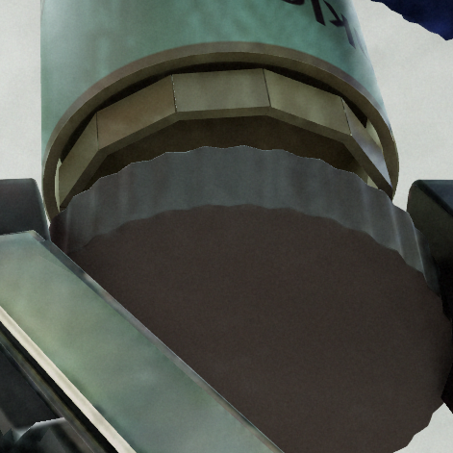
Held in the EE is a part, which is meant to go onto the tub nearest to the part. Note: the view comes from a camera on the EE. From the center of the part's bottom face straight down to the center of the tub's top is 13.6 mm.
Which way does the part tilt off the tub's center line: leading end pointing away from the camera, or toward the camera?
away

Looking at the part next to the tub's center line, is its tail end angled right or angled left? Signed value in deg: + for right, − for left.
-3

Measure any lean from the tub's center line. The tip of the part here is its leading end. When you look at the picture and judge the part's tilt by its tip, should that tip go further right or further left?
The tip should go further left.

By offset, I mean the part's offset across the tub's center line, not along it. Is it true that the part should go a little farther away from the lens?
Yes

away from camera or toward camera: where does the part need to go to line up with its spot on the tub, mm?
away from camera, 2.0 mm

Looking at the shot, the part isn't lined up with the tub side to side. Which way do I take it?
Right

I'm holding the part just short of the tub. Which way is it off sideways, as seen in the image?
Left.
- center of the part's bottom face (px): [227, 301]
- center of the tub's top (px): [223, 229]
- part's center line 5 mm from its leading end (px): [229, 332]
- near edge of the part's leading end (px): [206, 145]
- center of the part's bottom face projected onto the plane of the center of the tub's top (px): [216, 219]
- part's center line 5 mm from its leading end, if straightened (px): [232, 334]
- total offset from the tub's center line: 2.1 mm
